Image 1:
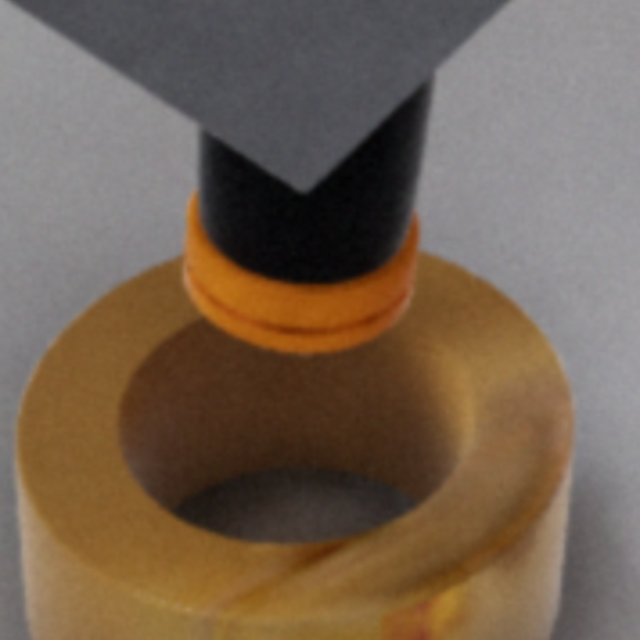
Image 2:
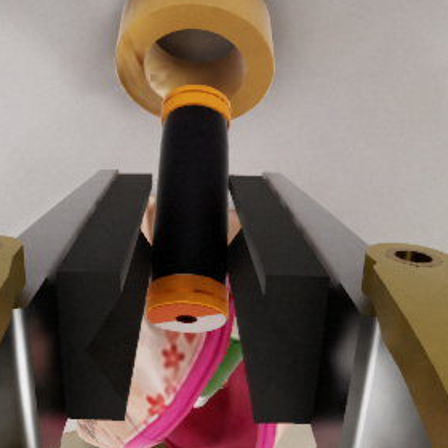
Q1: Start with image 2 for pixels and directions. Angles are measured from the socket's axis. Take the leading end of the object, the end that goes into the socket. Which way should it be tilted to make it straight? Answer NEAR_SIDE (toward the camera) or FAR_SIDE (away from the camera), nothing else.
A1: FAR_SIDE
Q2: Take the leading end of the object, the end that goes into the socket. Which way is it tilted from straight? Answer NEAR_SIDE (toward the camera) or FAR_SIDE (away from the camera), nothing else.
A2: NEAR_SIDE
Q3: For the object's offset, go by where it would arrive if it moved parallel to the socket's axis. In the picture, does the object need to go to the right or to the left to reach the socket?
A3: It needs to go to the left.
